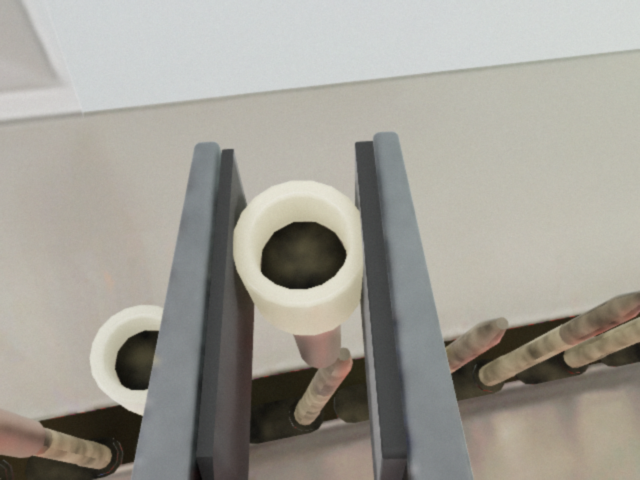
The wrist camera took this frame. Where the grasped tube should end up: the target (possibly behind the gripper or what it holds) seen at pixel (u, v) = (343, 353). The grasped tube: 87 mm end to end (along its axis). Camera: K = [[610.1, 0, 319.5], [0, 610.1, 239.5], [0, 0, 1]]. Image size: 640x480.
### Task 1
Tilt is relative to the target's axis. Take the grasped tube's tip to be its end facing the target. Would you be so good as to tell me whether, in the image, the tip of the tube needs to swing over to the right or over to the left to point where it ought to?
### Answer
It needs to swing 7.9° over to the left.
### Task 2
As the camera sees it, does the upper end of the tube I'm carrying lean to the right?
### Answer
No
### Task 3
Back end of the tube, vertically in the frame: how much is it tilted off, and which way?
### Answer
1.8°, down
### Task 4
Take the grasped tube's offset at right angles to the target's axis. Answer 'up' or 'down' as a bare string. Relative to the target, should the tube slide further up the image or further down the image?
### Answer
down
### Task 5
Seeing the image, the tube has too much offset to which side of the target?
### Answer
The left
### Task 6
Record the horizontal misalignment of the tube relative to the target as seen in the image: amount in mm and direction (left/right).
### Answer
7.6 mm left
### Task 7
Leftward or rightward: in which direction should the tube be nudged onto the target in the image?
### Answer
Rightward
